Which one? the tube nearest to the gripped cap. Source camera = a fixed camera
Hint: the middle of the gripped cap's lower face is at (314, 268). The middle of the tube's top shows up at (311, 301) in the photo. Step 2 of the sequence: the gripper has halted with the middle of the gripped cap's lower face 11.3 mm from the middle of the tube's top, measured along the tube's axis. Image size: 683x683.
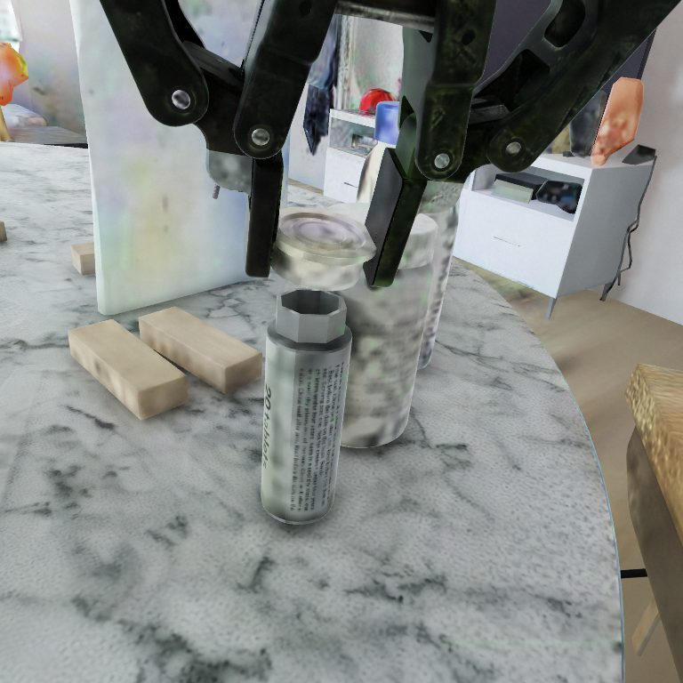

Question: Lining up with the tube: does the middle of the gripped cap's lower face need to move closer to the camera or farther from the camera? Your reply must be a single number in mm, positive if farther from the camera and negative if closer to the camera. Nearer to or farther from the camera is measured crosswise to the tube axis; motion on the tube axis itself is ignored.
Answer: -0.5

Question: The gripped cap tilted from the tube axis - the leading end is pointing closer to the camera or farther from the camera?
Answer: Farther

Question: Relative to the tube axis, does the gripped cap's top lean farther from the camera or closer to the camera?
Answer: Closer

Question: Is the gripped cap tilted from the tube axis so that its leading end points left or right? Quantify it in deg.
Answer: 7° left

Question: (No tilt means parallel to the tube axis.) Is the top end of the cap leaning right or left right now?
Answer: Right

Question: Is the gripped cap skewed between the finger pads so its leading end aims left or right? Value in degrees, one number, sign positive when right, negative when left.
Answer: -2

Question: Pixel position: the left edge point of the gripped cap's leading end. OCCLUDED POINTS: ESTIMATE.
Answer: (269, 259)

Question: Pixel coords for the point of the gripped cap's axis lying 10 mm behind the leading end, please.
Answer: (320, 239)

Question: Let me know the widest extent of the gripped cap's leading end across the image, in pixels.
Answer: 91

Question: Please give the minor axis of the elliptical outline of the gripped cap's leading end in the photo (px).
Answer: 40

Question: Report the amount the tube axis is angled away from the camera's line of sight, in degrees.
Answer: 67

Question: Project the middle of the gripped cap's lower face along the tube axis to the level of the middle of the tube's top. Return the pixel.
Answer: (312, 301)
